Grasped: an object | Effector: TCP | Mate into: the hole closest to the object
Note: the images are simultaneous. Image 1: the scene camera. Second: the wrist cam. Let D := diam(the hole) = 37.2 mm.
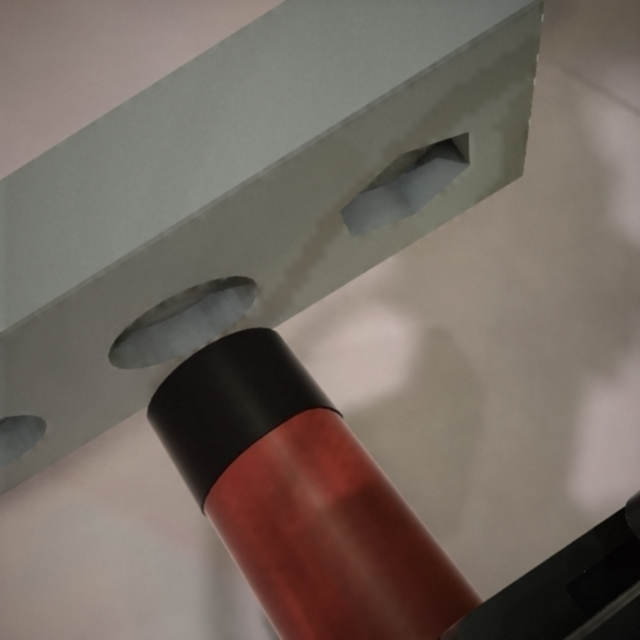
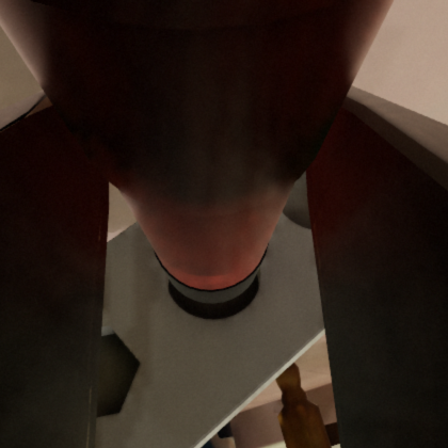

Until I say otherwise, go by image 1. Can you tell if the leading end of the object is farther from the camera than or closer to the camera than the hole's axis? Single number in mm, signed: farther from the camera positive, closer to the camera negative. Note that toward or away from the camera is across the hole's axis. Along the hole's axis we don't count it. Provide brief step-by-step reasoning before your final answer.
Image 1: leading end at (216, 380), hole at (185, 324)
Image 2: leading end at (211, 256), hole at (213, 274)
Let g be the gap along the axis, d the offset away from image 1's camera, and s the offset to the right in image 1
s ≈ 0.1 mm
In image 1 it looks 14.3 mm out along the axis: 0.94 g + 0.34 d = 14.3
In image 2 it looks 6.6 mm out along the axis: 0.42 g + 0.8 d - 0.43 s = 6.6
Solving: g = 15.1 mm, d = 0.4 mm
Final answer: 0.4
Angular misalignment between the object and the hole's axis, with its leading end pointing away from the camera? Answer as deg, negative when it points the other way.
9
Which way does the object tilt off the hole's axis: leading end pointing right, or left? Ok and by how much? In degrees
5 degrees left
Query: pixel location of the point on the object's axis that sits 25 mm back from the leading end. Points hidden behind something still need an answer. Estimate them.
(277, 469)
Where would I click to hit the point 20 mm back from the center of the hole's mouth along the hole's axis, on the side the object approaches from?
(226, 399)
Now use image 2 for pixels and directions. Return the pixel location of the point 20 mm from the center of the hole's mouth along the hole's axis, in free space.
(212, 250)
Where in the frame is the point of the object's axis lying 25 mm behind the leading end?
(210, 232)
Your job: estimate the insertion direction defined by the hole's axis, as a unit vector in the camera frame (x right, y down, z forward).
[-0.04, 0.35, 0.94]
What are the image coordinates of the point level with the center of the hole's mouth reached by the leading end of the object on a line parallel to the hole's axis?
(212, 273)
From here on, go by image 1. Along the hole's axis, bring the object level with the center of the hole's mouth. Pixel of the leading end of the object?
(186, 324)
